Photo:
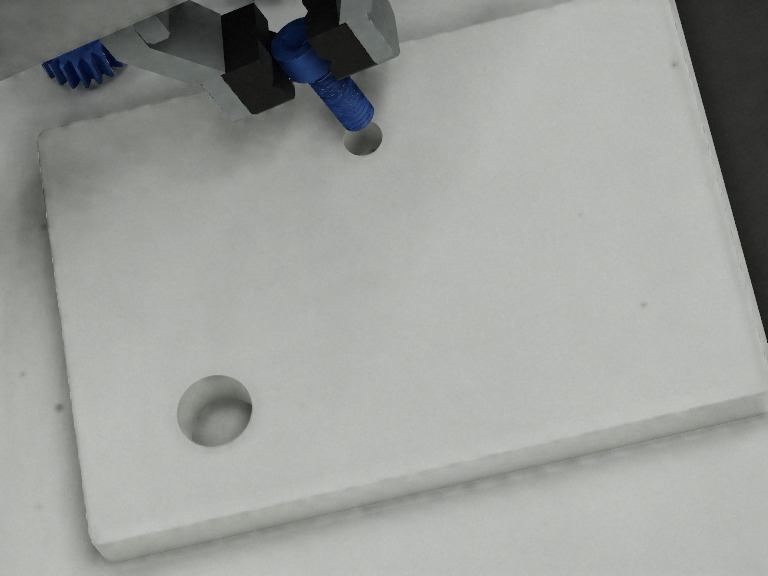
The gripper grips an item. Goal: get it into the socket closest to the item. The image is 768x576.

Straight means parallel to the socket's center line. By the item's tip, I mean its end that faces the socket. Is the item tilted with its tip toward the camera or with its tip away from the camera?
It's tilted 18° with its tip toward the camera.
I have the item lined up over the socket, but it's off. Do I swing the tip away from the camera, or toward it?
Away from the camera.
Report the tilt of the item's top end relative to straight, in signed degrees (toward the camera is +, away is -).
-18°
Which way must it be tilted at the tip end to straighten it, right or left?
left
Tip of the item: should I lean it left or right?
Left.
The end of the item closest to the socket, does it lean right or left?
It leans right.
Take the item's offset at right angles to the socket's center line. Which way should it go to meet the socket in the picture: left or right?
Left
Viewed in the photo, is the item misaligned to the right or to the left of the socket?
Right
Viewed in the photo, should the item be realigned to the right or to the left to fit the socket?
Left
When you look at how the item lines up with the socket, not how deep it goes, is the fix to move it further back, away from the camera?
No
